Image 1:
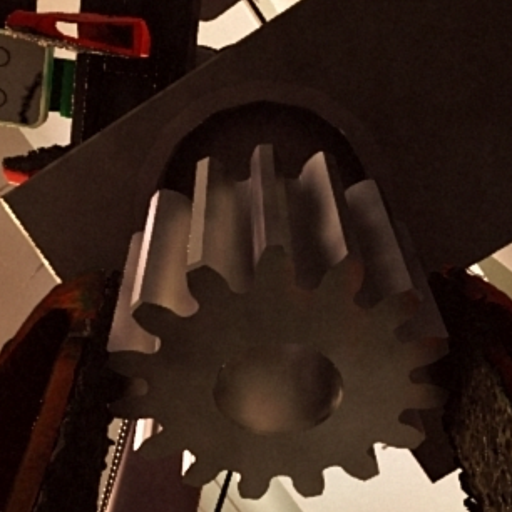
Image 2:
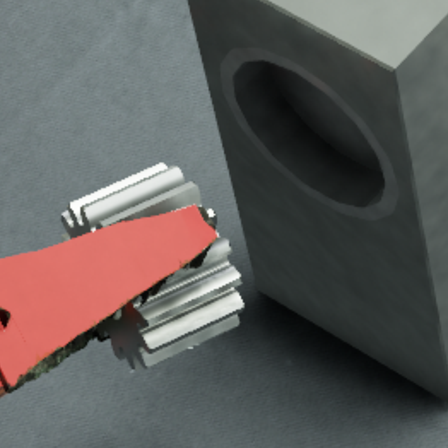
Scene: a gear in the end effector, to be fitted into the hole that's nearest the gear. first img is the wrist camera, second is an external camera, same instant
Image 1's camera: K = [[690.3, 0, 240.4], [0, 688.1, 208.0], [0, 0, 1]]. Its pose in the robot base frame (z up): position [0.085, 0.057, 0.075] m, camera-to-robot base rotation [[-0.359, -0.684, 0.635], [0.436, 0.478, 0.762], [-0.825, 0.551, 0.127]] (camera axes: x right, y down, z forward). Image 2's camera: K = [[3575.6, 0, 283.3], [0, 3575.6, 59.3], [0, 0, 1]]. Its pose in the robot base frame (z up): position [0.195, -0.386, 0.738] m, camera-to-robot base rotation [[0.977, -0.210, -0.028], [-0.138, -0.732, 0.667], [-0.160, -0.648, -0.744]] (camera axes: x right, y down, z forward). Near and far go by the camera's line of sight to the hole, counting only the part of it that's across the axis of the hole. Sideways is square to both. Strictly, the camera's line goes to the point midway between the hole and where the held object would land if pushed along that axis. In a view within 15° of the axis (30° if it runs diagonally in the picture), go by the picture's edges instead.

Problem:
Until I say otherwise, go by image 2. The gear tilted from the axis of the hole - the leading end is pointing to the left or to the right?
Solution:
Right
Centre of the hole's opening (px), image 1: (264, 213)
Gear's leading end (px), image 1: (269, 268)
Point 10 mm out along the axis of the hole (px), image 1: (265, 223)
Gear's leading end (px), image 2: (198, 245)
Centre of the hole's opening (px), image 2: (308, 134)
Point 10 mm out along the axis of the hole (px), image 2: (281, 162)
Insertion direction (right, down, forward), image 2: [0.63, -0.65, 0.43]
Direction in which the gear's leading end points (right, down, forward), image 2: [0.85, -0.37, 0.37]
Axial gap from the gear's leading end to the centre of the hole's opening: 40.1 mm
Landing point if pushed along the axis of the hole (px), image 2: (305, 132)
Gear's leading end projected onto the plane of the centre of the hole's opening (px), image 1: (267, 216)
